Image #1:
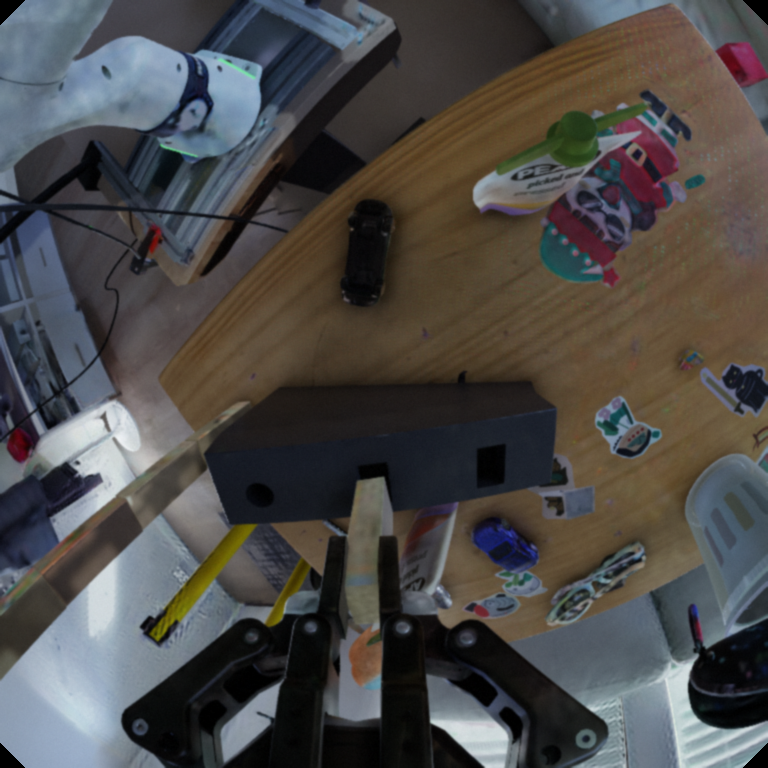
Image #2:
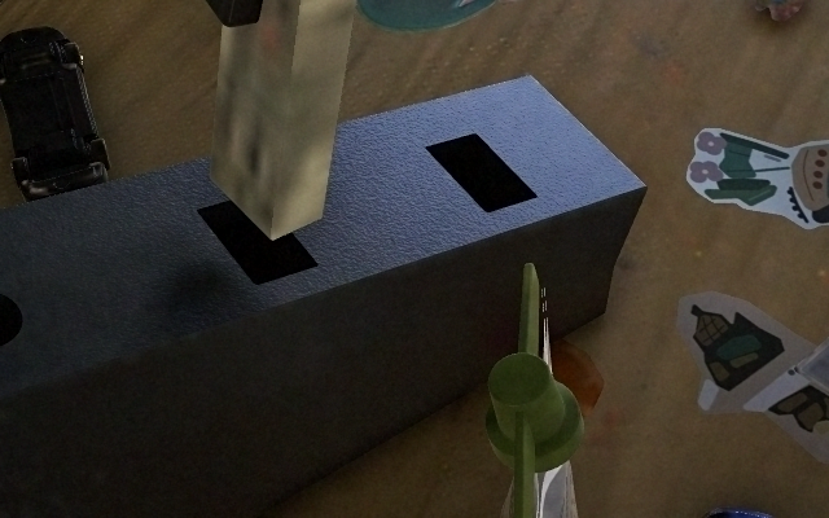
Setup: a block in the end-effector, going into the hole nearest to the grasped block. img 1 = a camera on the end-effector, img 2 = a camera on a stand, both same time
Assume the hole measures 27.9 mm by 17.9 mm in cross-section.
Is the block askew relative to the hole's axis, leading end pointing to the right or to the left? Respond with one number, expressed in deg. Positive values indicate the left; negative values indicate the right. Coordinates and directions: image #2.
-4

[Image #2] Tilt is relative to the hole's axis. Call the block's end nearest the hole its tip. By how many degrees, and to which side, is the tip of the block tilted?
4° to the right

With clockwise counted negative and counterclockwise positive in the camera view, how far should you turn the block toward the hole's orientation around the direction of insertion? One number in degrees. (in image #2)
-5°

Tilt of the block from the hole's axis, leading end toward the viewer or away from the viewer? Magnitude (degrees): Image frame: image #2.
away, 3°

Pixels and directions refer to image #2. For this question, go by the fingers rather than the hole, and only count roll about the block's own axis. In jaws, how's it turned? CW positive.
-10°

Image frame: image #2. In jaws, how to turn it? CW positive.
+10°
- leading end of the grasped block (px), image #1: (375, 497)
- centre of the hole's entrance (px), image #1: (374, 484)
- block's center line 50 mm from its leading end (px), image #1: (369, 561)
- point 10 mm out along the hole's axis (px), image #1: (375, 494)
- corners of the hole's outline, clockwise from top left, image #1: (355, 465), (387, 462), (392, 502), (362, 505)
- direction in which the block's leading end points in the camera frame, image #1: [0.03, -0.29, 0.96]
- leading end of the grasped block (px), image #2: (265, 198)
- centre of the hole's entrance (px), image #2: (257, 237)
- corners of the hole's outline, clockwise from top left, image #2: (195, 209), (258, 192), (319, 265), (255, 285)
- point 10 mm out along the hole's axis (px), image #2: (263, 206)
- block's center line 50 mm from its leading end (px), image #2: (284, 24)
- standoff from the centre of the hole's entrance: 13 mm
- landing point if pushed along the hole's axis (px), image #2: (257, 237)
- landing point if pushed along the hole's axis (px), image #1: (374, 484)
